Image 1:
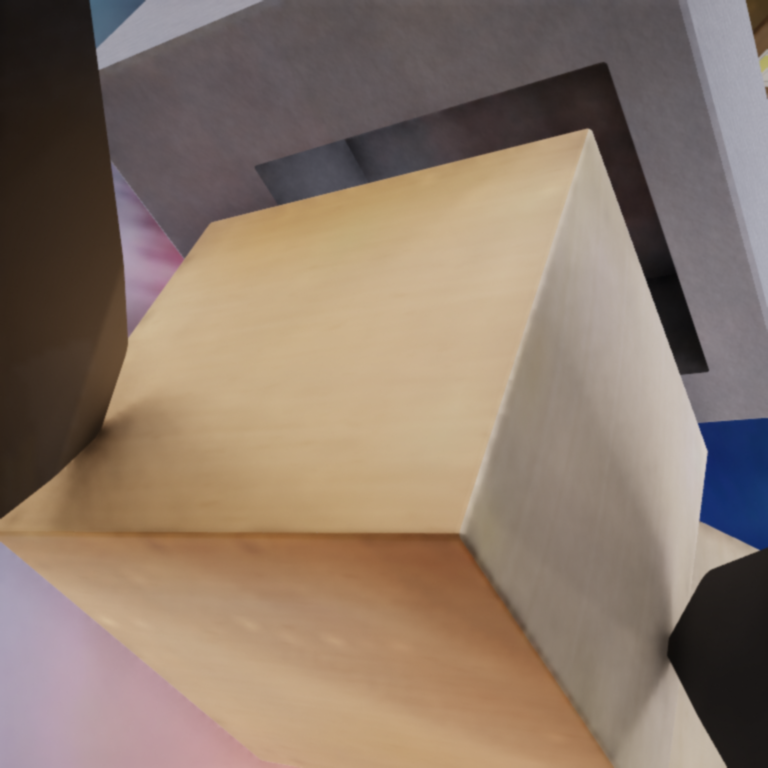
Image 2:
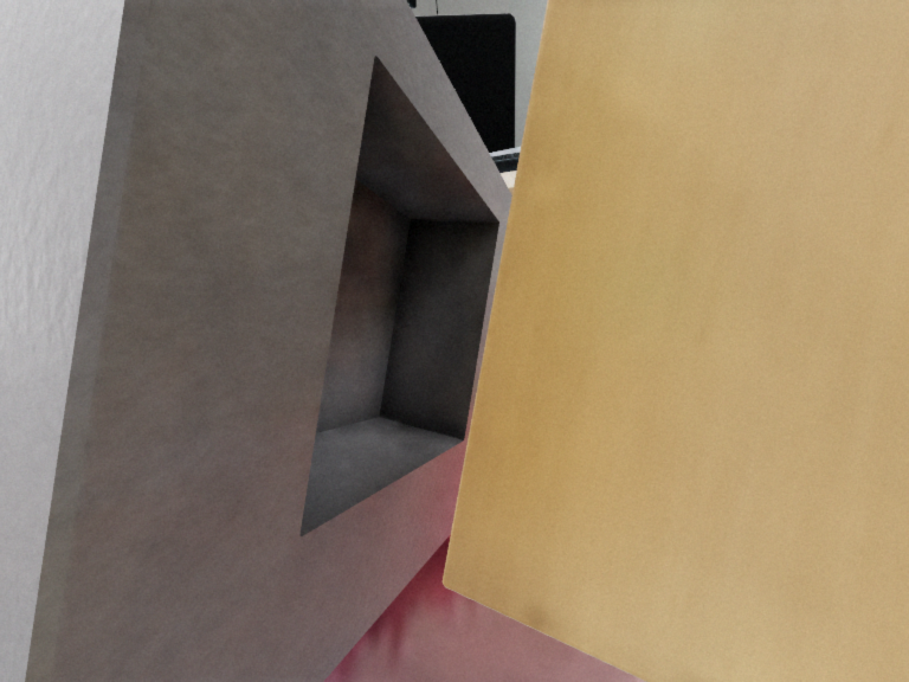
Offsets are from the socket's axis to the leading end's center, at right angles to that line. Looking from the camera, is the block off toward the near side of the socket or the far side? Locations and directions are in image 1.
Near side
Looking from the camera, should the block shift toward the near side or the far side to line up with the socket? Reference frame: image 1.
Far side
